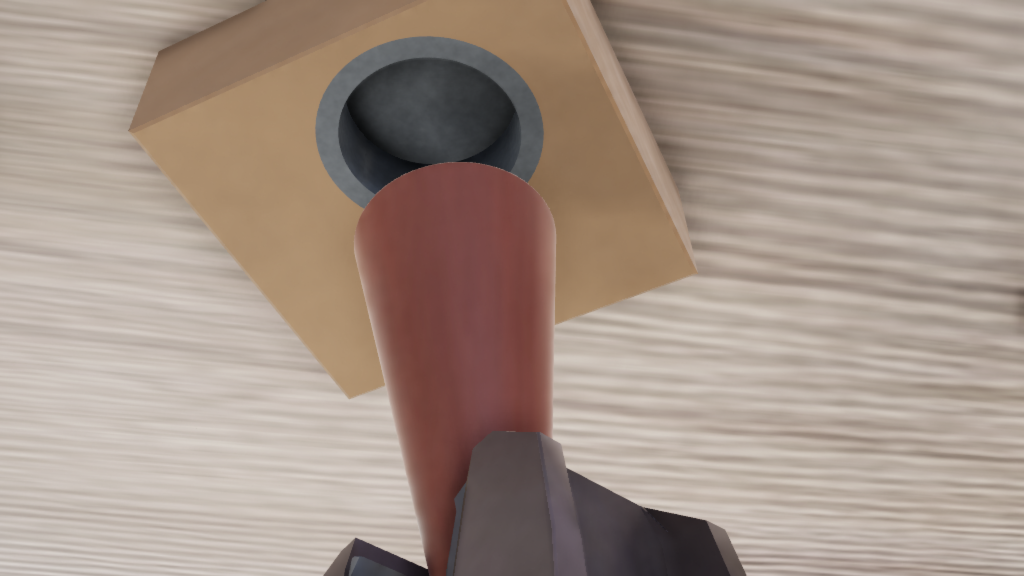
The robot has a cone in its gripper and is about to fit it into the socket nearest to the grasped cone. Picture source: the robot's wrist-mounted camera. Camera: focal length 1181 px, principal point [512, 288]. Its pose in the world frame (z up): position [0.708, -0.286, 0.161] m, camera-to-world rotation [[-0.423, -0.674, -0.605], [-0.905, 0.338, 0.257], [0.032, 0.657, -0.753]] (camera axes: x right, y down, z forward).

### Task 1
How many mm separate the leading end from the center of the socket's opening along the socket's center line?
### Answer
27.5 mm

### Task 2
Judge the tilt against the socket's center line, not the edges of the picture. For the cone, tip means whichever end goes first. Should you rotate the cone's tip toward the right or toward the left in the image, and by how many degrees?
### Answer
Toward the right, 3.7°

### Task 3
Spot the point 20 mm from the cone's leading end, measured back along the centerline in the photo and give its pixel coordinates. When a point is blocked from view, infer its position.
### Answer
[466, 361]

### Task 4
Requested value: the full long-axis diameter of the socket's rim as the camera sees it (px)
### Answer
183

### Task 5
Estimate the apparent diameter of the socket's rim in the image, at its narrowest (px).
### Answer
152

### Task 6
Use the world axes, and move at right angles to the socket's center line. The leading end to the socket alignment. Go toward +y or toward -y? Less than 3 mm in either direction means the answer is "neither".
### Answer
+y

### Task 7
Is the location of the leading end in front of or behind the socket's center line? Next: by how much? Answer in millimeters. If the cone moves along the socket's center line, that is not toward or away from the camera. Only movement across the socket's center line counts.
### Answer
3.7 mm in front

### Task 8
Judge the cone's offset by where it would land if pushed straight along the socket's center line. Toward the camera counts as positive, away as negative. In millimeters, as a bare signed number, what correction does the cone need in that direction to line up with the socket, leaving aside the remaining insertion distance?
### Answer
-3.7

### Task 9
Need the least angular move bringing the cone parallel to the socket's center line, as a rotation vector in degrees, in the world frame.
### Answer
[-3, 3, 0]

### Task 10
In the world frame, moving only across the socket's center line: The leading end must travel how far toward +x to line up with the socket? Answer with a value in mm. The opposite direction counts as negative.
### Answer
-1.5

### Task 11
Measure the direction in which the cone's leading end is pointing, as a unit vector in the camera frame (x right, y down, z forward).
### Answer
[-0.10, -0.67, 0.73]

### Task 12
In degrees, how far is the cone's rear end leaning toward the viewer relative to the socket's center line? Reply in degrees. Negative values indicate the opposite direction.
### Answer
-1.3

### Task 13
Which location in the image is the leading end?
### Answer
[455, 241]

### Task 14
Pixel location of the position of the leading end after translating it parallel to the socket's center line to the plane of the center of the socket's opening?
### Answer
[456, 116]

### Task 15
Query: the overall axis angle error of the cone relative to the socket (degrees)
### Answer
3.9
